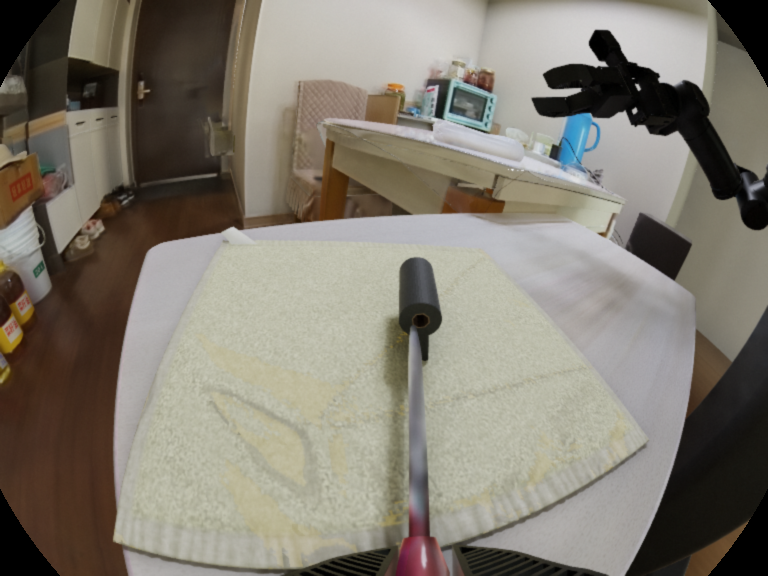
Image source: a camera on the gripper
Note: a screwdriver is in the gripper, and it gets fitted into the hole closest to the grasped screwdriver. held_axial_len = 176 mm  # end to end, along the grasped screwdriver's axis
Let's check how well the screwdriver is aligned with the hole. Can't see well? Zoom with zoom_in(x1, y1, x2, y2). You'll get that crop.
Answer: zoom_in(370, 290, 470, 390)
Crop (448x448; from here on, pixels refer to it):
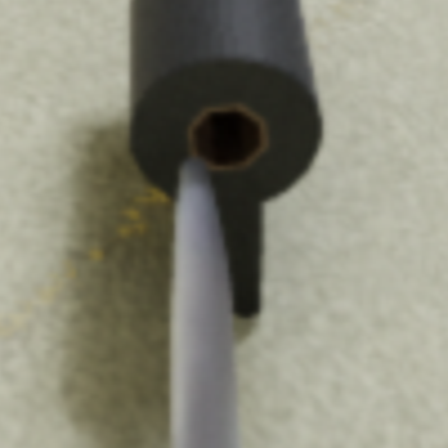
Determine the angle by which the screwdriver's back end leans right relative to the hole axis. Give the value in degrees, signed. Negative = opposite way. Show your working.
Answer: Leading end at (194,164)
30 mm back along its center line: (200,369)
If it were straight, that would be at (203,368)
The difference has a component of 3.0 px left
At about 10.9 px/mm, that's 3.0 / 10.9 = 0.3 mm
Its back end leans asin(0.3 / 30) = 1° that way, so its leading end points right
Answer: -1
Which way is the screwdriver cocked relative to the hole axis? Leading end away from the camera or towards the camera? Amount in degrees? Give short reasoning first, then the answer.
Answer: If it were straight, the screwdriver would be seen about 39° from end-on
It's seen about 39° from end-on
Its back end leans 39 - 39 = 0°
Answer: 0°
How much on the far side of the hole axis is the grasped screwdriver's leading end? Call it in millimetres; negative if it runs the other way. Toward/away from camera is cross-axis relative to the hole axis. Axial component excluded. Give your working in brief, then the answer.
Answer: Leading end at (194,164), hole at (226,138)
Gap along the axis ≈ 1.6 mm
Pushed straight in, it lands at (193,155)
Its miss has a component of 14.9 px away from the camera
Scale that way ≈ 7.16 px/mm
Offset = 14.9 / 7.16 = 2.1 mm
Answer: 2.1
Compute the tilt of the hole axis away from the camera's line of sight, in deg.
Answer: 38
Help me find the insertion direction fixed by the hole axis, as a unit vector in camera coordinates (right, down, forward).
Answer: [0.05, -0.52, 0.85]
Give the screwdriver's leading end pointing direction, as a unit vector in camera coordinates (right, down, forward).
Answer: [0.06, -0.53, 0.85]
